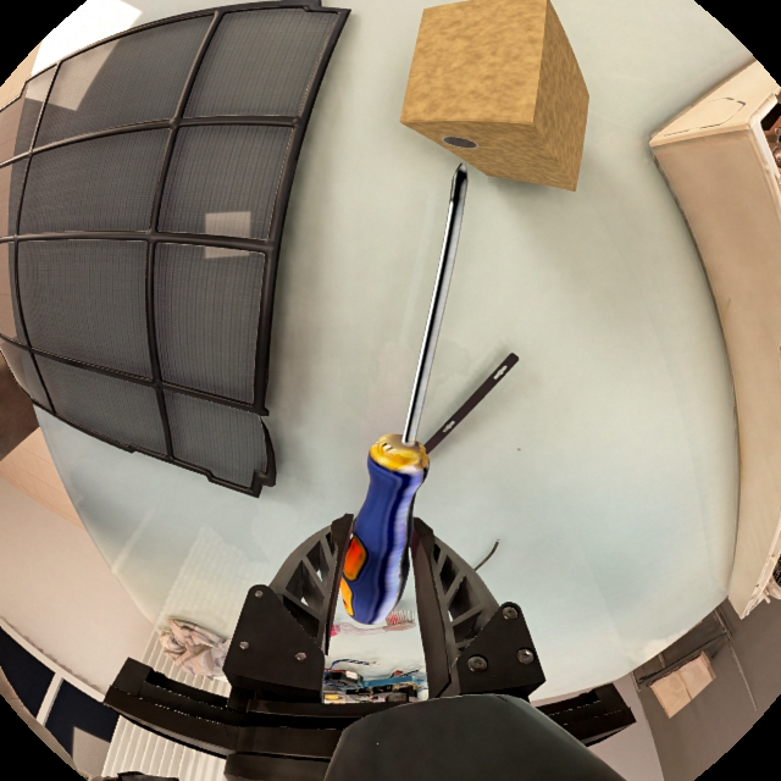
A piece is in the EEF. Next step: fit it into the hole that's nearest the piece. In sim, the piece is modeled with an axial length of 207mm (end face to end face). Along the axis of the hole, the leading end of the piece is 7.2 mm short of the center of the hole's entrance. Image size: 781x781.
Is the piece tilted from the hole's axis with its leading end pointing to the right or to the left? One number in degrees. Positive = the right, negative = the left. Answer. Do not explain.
0
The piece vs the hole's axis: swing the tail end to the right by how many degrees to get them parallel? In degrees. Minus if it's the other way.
0
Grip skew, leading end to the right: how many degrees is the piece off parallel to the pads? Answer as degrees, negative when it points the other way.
2
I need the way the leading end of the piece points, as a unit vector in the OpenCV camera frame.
[0.17, -0.93, -0.33]
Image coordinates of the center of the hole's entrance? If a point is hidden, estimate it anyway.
(460, 142)
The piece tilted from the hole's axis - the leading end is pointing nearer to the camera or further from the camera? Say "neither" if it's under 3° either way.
further
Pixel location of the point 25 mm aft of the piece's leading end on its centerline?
(449, 235)
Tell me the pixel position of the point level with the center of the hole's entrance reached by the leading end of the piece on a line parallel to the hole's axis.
(466, 143)
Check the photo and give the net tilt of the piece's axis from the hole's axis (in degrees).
7
